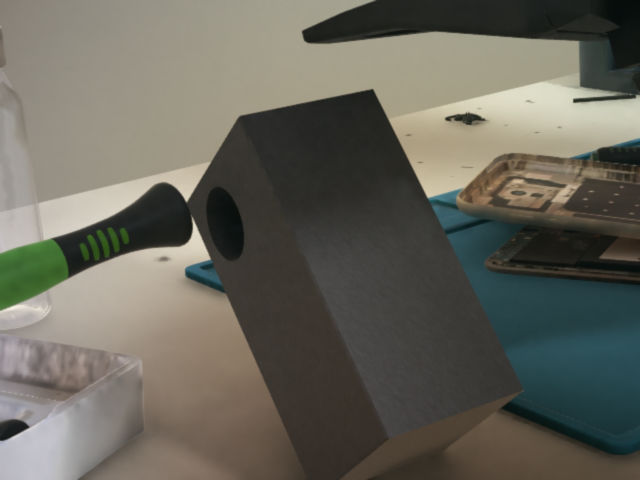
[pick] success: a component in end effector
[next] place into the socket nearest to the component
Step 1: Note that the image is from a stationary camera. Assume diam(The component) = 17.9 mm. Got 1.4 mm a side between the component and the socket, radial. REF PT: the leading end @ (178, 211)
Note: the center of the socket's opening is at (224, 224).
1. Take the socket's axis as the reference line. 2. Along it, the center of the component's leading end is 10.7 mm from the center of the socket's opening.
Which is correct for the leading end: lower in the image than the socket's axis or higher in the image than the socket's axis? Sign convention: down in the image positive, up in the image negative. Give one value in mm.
-6.3
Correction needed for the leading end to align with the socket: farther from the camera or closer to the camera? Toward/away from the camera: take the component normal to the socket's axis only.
Closer
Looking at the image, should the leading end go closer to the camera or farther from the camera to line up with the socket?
Closer
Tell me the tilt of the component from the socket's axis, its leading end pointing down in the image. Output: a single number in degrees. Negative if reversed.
-7.5
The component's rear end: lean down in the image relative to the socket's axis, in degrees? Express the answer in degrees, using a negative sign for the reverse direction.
7.5
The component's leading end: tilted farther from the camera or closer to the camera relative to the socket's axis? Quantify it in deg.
Farther, 2.4 degrees
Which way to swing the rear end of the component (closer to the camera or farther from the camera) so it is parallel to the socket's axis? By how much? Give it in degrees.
Farther, 2.4 degrees
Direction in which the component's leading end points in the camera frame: [0.78, -0.34, 0.53]
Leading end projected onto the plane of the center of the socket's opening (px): (213, 202)
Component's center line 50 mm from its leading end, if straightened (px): (0, 253)
